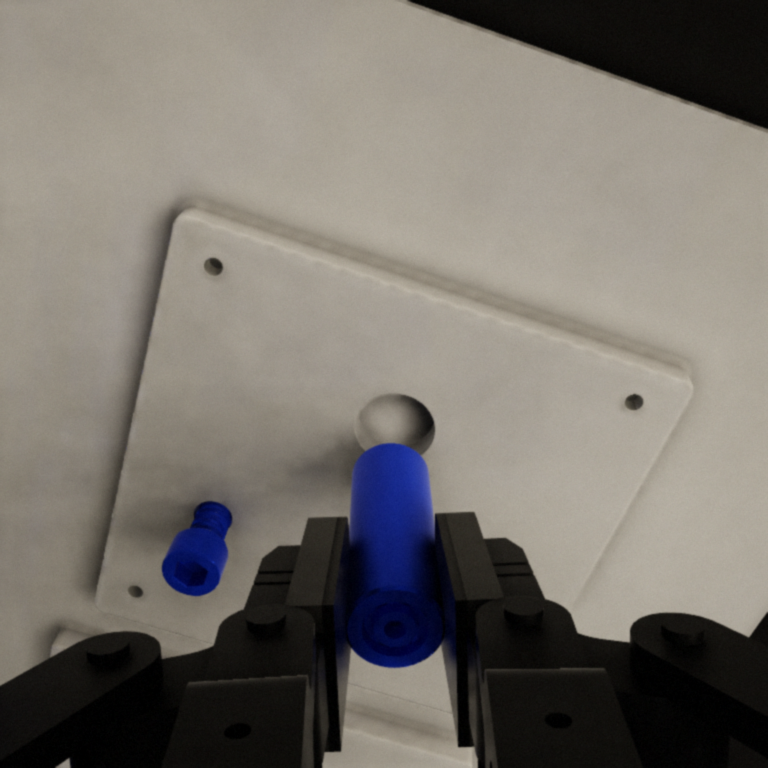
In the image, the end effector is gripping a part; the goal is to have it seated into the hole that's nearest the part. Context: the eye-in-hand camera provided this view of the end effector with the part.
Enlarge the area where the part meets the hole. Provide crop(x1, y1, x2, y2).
crop(240, 280, 650, 690)
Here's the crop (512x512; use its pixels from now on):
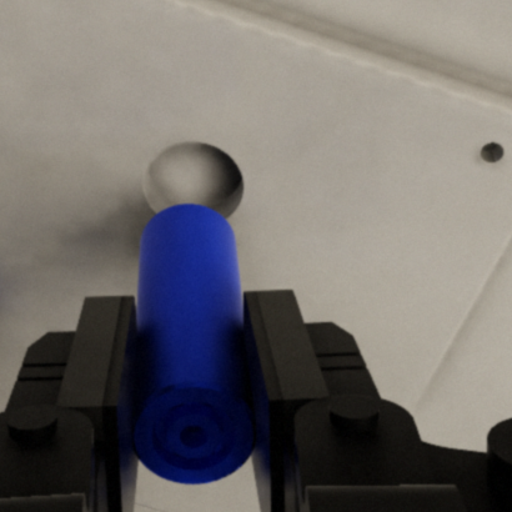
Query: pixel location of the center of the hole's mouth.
(193, 186)
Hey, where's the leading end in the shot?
(187, 245)
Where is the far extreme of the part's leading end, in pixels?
(182, 286)
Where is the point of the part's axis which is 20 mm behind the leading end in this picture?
(189, 310)
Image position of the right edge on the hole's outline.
(242, 192)
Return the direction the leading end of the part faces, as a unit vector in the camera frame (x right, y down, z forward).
[-0.01, -0.39, 0.92]
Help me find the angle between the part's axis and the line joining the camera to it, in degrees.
29 degrees
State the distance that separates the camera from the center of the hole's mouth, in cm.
19.1 cm
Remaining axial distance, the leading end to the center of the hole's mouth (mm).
10.1 mm
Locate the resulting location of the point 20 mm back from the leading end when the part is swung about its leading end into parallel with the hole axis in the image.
(178, 319)
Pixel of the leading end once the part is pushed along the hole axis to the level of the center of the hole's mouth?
(192, 212)
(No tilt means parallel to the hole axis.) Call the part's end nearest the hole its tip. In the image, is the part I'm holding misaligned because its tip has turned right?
No
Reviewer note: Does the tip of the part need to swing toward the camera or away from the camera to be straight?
The tip needs to swing 5° toward the camera.
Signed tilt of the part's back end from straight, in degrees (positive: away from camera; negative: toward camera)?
-5°
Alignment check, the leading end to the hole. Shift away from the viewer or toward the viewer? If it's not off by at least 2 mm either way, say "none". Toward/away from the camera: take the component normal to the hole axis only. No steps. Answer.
toward
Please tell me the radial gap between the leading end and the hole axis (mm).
5.4 mm
